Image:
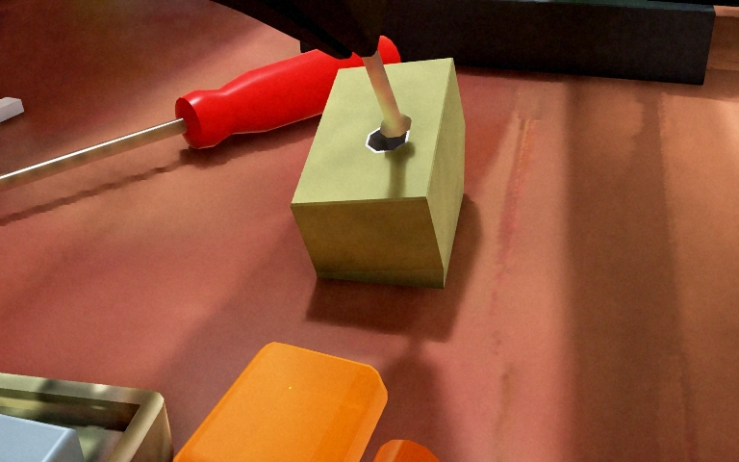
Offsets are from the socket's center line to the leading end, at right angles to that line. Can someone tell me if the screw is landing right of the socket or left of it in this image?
It's landing right of it.

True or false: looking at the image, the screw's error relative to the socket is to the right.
True

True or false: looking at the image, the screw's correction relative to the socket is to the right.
False

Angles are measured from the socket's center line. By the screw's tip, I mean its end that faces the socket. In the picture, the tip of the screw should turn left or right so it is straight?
left

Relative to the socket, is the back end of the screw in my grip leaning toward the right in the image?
No

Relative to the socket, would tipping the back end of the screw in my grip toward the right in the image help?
Yes

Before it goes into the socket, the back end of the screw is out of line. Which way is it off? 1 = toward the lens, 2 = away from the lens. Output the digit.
1

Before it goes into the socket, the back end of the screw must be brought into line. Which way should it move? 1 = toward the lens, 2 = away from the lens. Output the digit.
2

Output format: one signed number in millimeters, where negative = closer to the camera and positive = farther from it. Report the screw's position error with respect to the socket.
-2.2

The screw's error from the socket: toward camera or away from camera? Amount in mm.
Toward camera, 2.2 mm.
